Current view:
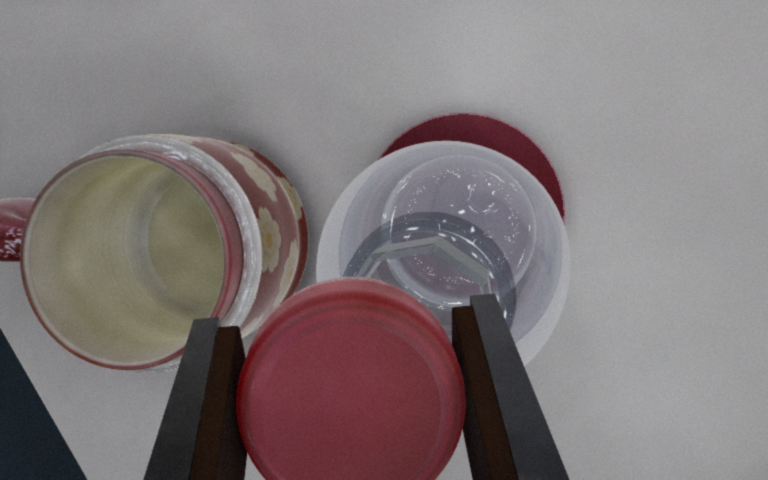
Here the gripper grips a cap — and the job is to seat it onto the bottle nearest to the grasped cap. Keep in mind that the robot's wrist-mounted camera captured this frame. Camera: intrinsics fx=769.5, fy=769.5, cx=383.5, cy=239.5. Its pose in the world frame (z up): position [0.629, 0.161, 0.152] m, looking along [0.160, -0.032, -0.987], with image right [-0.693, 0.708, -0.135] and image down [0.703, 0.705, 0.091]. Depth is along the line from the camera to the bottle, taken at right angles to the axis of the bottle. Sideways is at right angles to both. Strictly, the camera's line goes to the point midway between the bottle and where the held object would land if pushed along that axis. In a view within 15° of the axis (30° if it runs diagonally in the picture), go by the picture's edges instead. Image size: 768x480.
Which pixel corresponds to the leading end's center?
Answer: [351, 376]

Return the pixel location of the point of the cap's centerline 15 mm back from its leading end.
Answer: [351, 405]

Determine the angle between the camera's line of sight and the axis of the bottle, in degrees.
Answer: 12.7°

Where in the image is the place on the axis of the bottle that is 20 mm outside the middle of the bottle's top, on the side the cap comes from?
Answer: [402, 354]

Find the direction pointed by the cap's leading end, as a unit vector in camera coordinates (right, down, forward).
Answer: [-0.04, -0.09, 1.00]

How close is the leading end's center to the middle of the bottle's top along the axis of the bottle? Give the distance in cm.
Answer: Hard to tell when looking along the axis: about 0 to 1.4 cm. A side view would settle it.

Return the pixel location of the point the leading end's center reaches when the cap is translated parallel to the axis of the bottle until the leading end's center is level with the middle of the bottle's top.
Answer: [358, 366]

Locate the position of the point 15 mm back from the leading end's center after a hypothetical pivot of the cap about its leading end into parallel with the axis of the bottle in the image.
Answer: [332, 405]

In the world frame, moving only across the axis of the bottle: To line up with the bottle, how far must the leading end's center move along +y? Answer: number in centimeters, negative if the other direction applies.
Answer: 0.2

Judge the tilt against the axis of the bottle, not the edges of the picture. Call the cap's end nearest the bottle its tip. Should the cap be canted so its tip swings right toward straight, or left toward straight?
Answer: Right

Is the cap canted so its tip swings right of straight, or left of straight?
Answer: Left

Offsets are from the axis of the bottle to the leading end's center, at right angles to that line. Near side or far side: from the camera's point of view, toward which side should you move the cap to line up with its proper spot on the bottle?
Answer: Near side

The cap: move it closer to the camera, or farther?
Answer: Closer

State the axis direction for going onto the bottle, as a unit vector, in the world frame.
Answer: [0.00, 0.00, -1.00]

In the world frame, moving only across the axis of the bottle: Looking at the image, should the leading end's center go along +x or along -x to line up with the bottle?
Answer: -x

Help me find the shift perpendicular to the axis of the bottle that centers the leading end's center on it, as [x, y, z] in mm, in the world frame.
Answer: [-11.8, 1.7, 0.0]

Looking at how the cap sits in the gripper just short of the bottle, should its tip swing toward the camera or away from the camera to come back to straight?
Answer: Its tip should swing 5.1° toward the camera.

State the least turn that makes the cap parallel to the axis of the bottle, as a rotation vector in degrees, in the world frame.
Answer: [7, 7, 0]
